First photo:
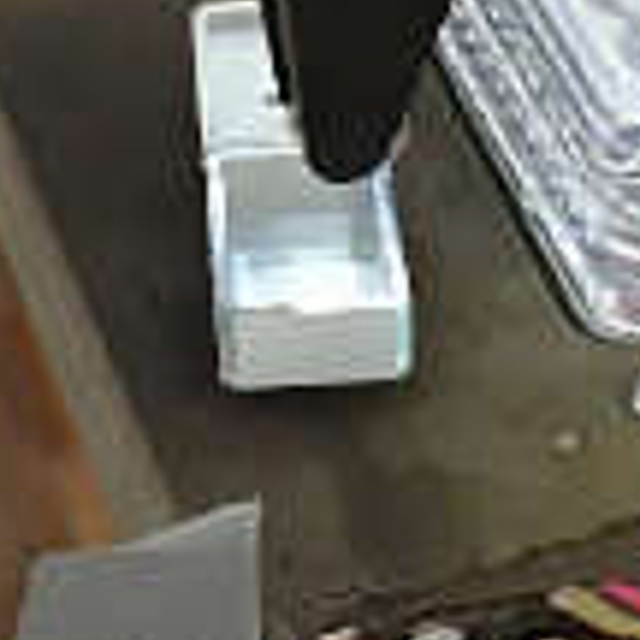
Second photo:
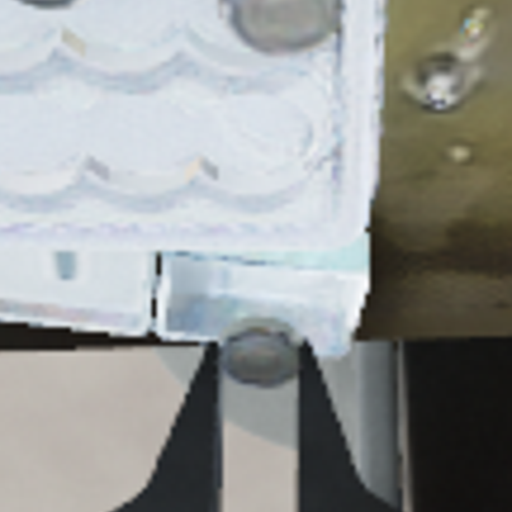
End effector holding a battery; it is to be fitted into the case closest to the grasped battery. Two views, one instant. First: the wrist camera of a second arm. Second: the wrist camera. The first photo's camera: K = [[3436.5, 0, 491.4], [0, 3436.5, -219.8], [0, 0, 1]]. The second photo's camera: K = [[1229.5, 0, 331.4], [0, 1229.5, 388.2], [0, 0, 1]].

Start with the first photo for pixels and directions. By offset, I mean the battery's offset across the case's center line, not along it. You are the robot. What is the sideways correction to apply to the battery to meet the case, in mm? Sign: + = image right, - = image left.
-3.9 mm
